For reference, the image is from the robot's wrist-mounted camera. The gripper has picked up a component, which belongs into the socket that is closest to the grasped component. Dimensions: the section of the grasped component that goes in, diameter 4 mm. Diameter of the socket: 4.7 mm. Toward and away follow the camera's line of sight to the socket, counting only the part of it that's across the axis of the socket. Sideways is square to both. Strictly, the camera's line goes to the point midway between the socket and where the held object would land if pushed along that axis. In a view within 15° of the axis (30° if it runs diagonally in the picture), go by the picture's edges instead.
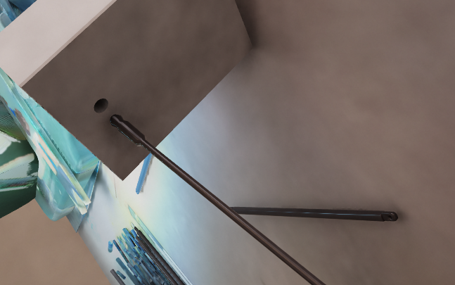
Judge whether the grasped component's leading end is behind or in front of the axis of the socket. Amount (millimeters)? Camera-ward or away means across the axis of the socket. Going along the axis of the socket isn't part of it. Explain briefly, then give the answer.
Leading end at [113, 118], socket at [101, 105]
Gap along the axis ≈ 0.7 mm
Pushed straight in, it lands at [111, 116]
Its miss has a component of 15.5 px away from the viewer
Scale that way ≈ 2.51 px/mm
Offset = 15.5 / 2.51 = 6.2 mm
Final answer: 6.2 mm behind
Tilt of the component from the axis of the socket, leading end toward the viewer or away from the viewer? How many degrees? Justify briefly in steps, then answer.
If it were straight, the component would be seen about 45° from end-on
It's seen about 48° from end-on
Its back end leans 48 - 45 = 3° away from the viewer, so its leading end points toward the viewer
Final answer: 3° toward
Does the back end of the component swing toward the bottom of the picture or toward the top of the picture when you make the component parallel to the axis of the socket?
down
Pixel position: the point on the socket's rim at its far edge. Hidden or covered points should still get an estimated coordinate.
[105, 109]
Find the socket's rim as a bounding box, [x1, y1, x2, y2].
[93, 98, 108, 112]
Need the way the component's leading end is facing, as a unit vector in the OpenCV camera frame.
[-0.69, -0.47, 0.55]
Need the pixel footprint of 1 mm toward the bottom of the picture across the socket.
3.6
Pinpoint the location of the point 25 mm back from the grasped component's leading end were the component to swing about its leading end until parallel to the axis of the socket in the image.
[164, 163]
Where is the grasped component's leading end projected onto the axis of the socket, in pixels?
[102, 106]
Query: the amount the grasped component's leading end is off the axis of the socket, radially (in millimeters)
6.2
